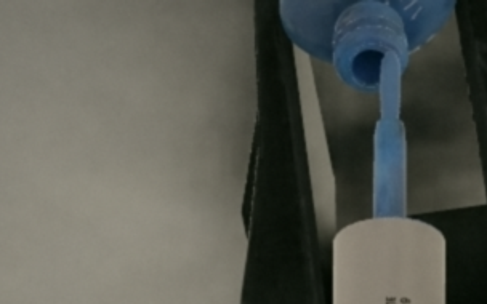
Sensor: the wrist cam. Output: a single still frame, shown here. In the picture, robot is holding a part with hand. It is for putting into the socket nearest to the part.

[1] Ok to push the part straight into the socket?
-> Not yet. Swing the part's back end 4° to the right and 19° nearer to the camera, pivoting on its leading end. Shift the part 0.0033 m to the left and 0.0037 m further from the camera. Then slide it straight in.

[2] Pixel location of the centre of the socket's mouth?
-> [371, 66]

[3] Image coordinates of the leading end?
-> [390, 53]

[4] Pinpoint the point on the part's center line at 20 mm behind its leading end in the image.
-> [389, 160]

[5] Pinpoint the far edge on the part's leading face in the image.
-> [391, 58]

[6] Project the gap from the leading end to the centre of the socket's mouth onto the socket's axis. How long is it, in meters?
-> 0.0021 m

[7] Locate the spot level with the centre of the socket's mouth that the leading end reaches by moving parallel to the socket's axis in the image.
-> [389, 45]

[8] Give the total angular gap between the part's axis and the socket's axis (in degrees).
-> 20°
